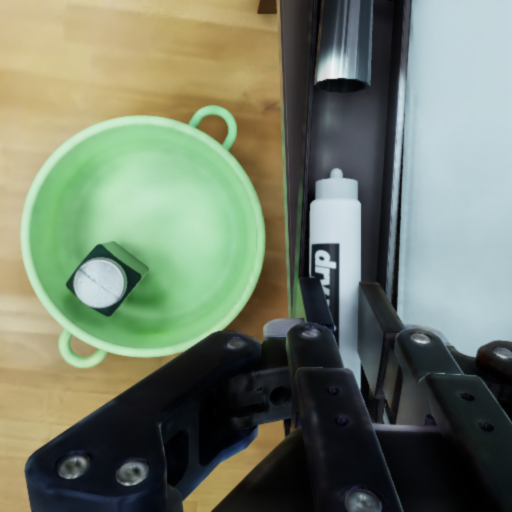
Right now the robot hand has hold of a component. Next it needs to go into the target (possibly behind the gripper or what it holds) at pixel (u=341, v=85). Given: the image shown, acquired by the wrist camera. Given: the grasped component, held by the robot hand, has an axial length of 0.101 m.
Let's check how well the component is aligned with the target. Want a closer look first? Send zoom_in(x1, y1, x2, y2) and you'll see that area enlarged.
zoom_in(220, 40, 510, 330)
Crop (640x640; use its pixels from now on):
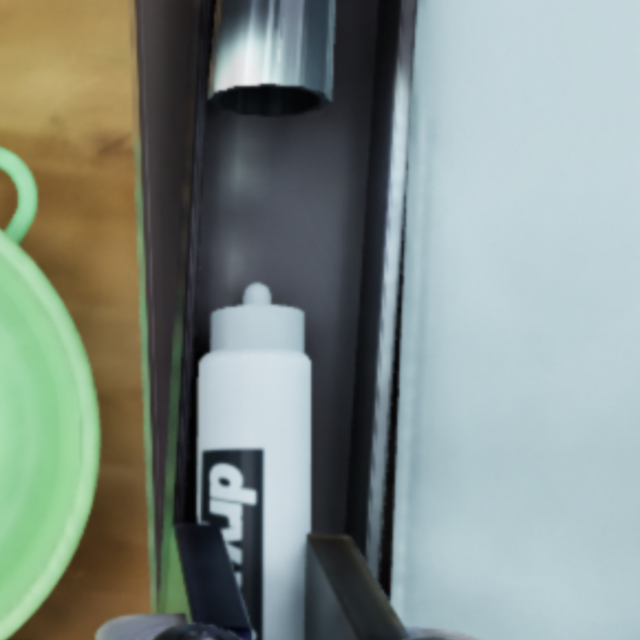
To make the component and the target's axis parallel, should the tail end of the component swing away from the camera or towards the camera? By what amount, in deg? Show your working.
If it were straight, the component would be seen about 84° from end-on
It's seen about 77° from end-on
Its tail end leans 84 - 77 = 7° towards the camera, so its leading end points away from the camera
Final answer: Away, 7 deg
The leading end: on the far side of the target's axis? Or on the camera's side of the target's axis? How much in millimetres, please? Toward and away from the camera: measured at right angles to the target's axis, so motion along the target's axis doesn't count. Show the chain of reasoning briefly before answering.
Leading end at (257, 283), target at (268, 100)
Gap along the axis ≈ 27.4 mm
Pushed straight in, it lands at (268, 106)
Its miss has a component of 5.4 px away from the camera
Scale that way ≈ 1.74 px/mm
Offset = 5.4 / 1.74 = 3.1 mm
Final answer: Far side, 3.1 mm
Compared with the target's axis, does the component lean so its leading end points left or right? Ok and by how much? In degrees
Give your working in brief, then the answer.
Leading end at (257, 283)
50 mm back along its center line: (254, 600)
If it were straight, that would be at (237, 595)
The difference has a component of 17.5 px right
At about 6.39 px/mm, that's 17.5 / 6.39 = 2.7 mm
Its tail end leans asin(2.7 / 50) = 3° that way, so its leading end points left
Final answer: Left, 3 deg
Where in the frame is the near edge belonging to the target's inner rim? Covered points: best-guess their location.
(269, 86)
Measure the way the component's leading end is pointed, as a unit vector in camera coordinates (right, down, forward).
[0.02, -1.00, 0.05]
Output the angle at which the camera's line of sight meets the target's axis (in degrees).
75 deg
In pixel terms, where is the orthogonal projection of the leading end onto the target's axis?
(257, 280)
